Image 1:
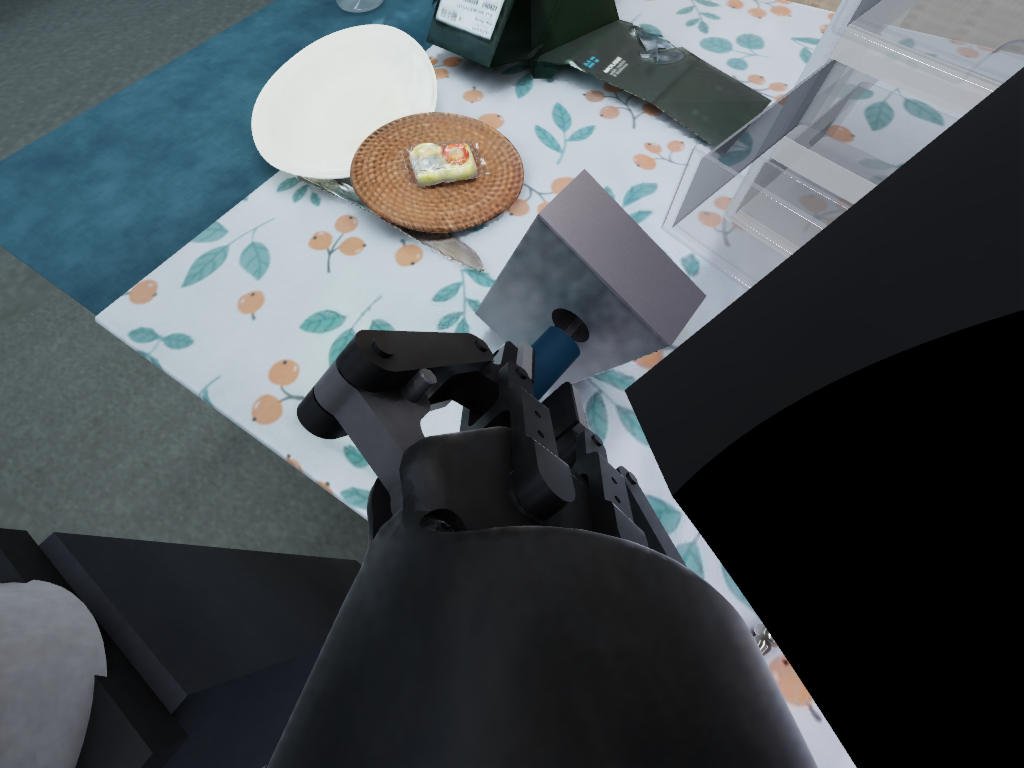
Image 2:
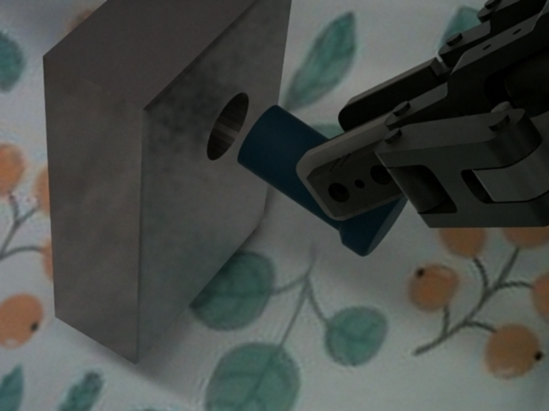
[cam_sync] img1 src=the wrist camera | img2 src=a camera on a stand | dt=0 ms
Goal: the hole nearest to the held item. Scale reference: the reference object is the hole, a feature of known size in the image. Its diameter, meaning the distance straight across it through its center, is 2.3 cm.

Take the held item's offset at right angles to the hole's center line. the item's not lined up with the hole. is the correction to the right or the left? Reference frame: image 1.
to the left

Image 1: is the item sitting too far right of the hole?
yes

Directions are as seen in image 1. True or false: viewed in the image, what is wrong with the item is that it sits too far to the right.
True

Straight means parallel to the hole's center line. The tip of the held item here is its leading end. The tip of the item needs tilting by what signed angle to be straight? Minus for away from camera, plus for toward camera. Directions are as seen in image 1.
-8°

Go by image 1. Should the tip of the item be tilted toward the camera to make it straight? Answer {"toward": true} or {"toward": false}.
{"toward": false}

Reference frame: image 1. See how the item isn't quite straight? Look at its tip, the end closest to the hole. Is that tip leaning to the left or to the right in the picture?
Right
